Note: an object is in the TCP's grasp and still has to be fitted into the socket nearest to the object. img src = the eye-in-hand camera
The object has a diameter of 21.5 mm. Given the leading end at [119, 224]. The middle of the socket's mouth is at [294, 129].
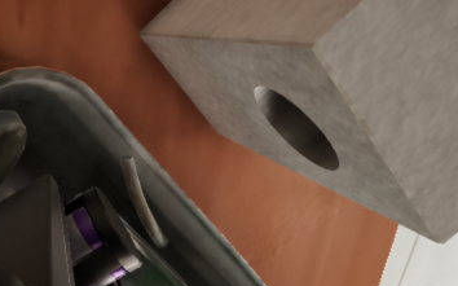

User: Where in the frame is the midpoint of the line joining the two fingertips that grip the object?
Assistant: [47, 249]
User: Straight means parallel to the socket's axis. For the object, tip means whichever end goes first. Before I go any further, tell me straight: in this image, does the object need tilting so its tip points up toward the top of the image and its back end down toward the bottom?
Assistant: Yes
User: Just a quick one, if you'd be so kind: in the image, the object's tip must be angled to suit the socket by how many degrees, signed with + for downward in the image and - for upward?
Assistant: -11°
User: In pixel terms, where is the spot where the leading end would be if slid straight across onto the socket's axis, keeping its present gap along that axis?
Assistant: [148, 258]
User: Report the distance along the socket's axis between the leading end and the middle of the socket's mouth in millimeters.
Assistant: 42.4 mm
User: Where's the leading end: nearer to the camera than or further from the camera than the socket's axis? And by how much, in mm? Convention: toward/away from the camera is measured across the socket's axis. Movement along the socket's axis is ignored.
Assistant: 2.4 mm further
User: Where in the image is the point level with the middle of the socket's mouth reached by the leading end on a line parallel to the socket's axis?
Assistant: [259, 97]
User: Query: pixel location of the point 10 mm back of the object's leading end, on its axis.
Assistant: [83, 246]
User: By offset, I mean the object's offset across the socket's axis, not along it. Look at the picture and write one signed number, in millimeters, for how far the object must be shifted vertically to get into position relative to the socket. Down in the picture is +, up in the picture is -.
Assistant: +10.3 mm
